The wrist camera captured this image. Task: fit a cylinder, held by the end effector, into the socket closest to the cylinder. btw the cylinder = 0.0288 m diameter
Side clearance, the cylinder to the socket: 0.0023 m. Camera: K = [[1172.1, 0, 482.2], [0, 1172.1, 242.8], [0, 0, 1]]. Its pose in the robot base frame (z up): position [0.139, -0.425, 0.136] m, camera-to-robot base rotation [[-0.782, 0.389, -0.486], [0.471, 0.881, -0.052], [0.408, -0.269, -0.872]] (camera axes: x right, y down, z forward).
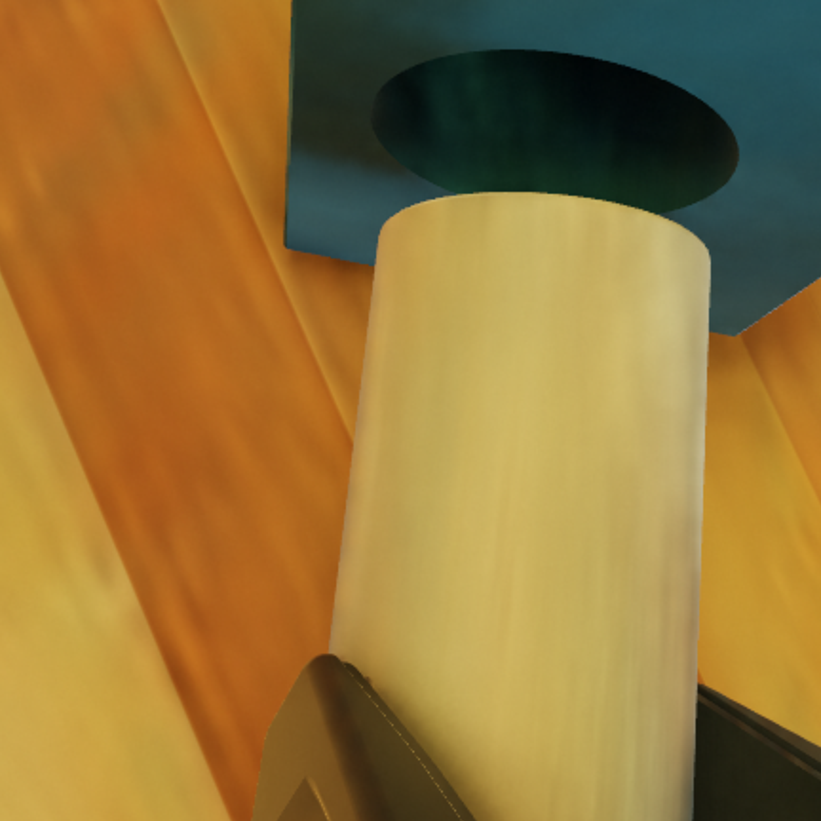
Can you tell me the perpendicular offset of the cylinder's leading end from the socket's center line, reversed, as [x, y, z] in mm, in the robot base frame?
[0.3, -0.2, -0.5]

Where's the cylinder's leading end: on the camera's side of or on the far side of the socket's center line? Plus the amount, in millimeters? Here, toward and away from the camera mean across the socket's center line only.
camera's side, 0.3 mm

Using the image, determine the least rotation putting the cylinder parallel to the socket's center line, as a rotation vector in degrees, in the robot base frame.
[1, -1, -4]

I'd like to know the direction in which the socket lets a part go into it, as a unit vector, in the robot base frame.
[-0.65, -0.76, 0.00]

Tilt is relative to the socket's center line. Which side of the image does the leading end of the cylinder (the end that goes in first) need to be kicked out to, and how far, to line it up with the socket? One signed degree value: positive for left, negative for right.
-3.3°

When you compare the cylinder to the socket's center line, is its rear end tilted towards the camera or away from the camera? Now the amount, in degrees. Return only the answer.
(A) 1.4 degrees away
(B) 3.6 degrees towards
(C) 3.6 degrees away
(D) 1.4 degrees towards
C

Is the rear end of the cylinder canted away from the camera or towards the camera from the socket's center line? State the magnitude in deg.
away, 3.6 degrees

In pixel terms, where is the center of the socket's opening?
(551, 146)

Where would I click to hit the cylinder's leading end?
(543, 246)

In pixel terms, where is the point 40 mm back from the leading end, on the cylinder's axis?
(505, 736)

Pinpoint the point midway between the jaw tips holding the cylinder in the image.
(482, 702)

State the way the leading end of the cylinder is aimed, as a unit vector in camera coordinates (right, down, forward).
[0.09, -0.95, 0.30]

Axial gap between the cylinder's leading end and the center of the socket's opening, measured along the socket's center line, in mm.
9.9 mm

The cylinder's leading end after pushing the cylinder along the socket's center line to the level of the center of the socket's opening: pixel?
(557, 145)

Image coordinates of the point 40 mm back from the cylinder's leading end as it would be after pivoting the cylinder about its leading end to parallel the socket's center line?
(476, 734)
